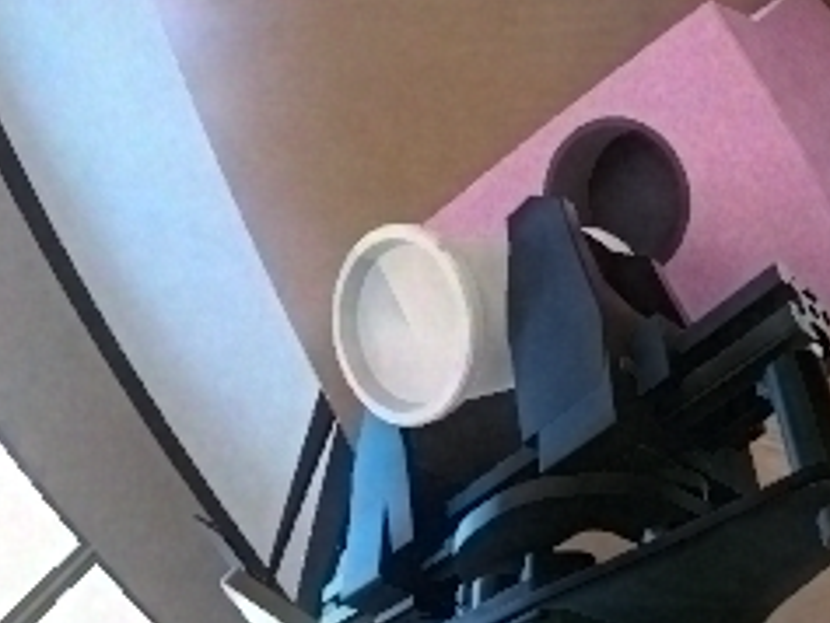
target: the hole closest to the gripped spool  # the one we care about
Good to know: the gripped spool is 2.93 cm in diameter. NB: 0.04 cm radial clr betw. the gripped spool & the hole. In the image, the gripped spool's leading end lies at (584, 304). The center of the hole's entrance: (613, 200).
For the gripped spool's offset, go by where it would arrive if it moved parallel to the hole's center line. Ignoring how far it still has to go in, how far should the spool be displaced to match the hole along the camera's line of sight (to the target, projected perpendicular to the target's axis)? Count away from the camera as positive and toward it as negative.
-4.0 mm
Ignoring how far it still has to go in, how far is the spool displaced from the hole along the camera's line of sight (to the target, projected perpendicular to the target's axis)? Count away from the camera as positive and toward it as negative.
+4.0 mm
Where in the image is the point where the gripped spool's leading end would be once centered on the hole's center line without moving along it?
(580, 204)
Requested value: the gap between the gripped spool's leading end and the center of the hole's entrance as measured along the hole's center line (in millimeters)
12.9
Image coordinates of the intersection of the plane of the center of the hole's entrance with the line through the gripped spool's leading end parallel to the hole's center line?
(616, 294)
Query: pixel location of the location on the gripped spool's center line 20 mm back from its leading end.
(520, 311)
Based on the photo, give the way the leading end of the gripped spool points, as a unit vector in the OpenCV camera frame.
[0.58, -0.08, 0.81]
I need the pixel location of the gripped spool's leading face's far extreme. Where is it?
(523, 315)
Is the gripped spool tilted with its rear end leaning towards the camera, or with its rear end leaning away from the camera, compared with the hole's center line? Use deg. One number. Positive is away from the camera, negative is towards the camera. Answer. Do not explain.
1
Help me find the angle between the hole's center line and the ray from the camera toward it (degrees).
29
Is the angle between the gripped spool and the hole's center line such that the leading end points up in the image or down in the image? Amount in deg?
6° down
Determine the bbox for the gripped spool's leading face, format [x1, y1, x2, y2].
[522, 227, 652, 381]
